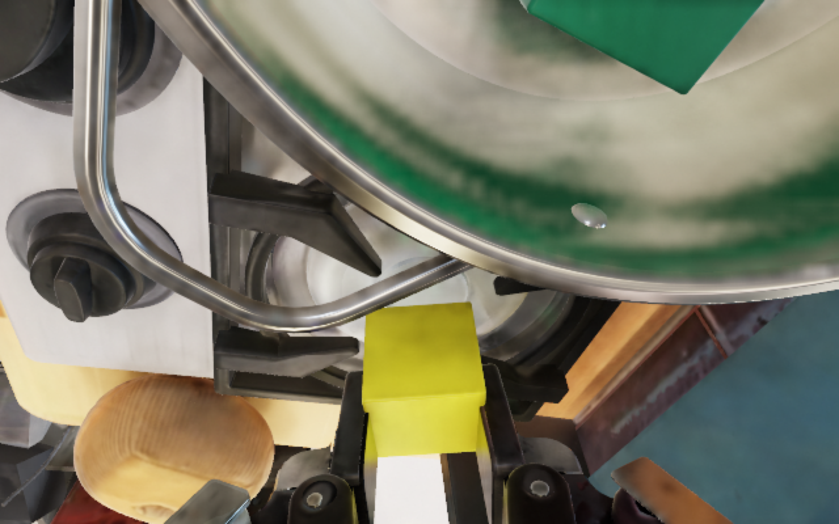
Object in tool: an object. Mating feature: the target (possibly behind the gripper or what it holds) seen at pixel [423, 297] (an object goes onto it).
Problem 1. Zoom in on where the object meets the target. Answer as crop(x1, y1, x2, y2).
crop(300, 224, 600, 524)
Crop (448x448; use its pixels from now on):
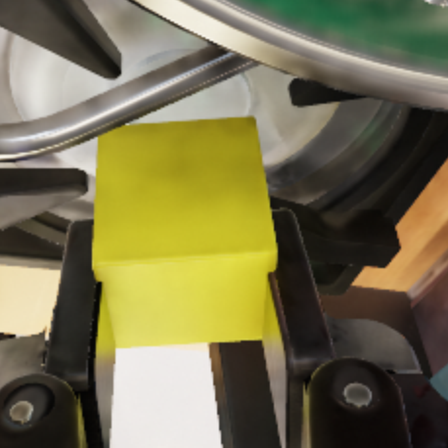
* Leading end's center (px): x=180, y=168
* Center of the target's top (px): x=184, y=109
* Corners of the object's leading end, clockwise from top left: x=97, y=124, x=255, y=113, x=252, y=206, x=114, y=216
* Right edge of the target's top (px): x=249, y=104
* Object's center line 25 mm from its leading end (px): x=187, y=283
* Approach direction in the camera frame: [-0.06, -0.67, 0.74]
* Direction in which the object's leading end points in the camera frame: [-0.05, -0.69, 0.73]
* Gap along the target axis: 22.2 mm
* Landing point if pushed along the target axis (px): x=173, y=89

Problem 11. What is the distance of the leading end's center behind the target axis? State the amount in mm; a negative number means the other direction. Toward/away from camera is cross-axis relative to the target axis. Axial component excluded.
-6.9

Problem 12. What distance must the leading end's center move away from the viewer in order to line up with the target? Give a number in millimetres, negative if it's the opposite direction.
6.9

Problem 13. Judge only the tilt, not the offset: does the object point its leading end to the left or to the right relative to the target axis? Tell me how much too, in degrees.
Right, 1 deg

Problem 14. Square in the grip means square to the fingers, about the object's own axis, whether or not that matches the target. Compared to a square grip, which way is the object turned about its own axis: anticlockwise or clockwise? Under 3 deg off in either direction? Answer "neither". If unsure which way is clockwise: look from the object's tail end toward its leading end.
neither

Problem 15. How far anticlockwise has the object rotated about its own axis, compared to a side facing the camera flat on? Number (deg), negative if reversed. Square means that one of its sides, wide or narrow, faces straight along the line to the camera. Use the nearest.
0

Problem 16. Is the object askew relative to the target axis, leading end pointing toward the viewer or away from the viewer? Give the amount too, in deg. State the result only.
Toward, 1 deg
